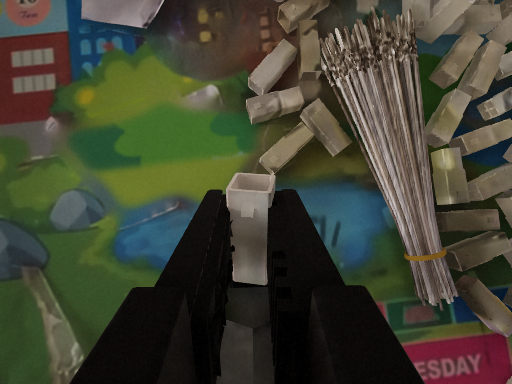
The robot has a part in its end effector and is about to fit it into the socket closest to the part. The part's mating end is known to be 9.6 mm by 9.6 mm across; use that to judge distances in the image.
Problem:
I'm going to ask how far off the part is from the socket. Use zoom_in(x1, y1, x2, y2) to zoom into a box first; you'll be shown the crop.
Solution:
zoom_in(160, 150, 350, 340)
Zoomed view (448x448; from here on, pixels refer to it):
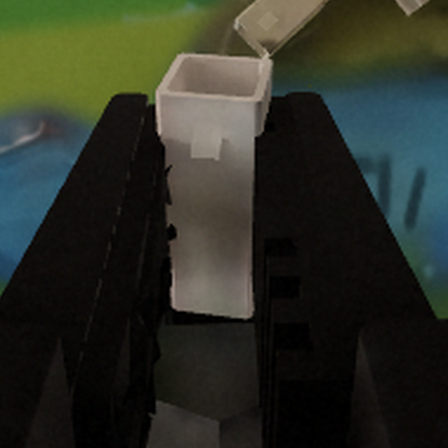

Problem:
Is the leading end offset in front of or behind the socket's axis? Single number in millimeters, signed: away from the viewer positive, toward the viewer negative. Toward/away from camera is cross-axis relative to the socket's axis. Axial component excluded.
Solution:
-2.2

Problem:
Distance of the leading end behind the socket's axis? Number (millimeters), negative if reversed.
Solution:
-2.2

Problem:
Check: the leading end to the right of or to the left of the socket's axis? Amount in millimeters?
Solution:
0.3 mm right

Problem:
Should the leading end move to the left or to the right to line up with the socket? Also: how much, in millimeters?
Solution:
0.3 mm left

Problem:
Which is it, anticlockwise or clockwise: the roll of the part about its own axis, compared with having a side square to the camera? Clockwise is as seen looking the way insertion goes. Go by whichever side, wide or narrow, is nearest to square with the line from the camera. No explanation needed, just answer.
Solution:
clockwise

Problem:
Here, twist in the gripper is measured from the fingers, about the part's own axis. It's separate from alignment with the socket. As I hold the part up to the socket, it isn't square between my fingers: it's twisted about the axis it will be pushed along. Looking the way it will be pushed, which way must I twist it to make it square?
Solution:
Counterclockwise

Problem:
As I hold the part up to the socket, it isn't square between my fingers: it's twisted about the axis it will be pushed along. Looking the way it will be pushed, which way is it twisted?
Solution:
Clockwise

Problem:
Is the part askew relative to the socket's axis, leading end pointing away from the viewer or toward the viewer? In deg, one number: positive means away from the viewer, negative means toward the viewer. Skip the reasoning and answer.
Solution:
17

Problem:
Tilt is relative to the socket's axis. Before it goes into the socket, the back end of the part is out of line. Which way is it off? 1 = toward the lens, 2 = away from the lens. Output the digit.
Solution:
1

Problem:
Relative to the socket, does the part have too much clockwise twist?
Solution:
Yes.

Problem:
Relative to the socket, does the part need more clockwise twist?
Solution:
No.

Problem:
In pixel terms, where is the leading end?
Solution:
[218, 285]

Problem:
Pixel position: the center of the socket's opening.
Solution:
[215, 297]

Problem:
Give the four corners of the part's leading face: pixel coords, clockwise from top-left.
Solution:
[188, 255], [261, 263], [251, 319], [170, 309]

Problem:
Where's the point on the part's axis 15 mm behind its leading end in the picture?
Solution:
[217, 173]

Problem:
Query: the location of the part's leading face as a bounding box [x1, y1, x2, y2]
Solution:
[170, 255, 261, 319]

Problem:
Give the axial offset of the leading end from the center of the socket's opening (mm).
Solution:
2.5

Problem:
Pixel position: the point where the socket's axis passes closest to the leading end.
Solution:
[215, 277]

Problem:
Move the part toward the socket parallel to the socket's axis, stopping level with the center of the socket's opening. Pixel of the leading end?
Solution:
[218, 306]

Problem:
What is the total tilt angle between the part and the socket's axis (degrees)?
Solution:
17
